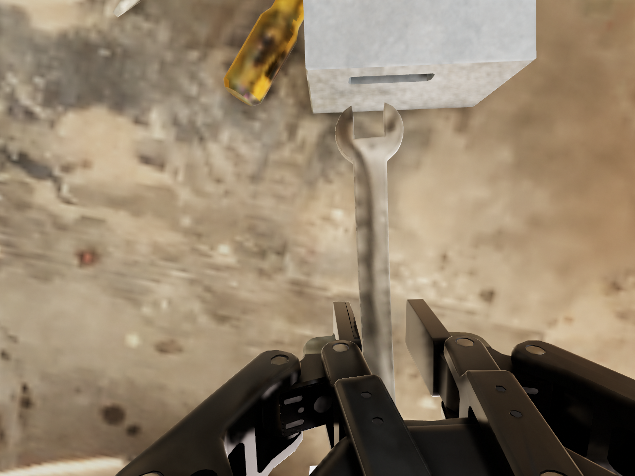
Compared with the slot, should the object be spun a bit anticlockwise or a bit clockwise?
clockwise

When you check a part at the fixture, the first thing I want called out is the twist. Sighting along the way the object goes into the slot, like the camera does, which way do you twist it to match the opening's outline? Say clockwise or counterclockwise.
clockwise

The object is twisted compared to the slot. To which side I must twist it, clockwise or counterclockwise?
Clockwise

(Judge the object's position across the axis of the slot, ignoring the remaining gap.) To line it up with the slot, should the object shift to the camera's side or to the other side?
the camera's side

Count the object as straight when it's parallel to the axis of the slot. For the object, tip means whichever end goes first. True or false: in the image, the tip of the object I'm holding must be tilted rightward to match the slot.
True

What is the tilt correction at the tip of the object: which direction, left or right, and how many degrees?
Right, 2°

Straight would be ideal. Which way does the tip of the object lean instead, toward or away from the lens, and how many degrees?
Away from the lens, 10°

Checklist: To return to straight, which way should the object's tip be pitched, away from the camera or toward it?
The tip should be pitched 10° toward the camera.

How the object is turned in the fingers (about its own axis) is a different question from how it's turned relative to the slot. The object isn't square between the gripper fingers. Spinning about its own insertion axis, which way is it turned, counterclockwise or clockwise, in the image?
counterclockwise

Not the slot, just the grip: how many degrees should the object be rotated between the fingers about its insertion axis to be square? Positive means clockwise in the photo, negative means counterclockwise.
10°

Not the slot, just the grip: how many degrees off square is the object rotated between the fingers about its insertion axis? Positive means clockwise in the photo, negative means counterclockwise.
-10°

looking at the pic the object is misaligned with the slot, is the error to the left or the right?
to the left

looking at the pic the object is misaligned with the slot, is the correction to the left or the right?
to the right

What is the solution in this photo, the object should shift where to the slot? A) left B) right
B
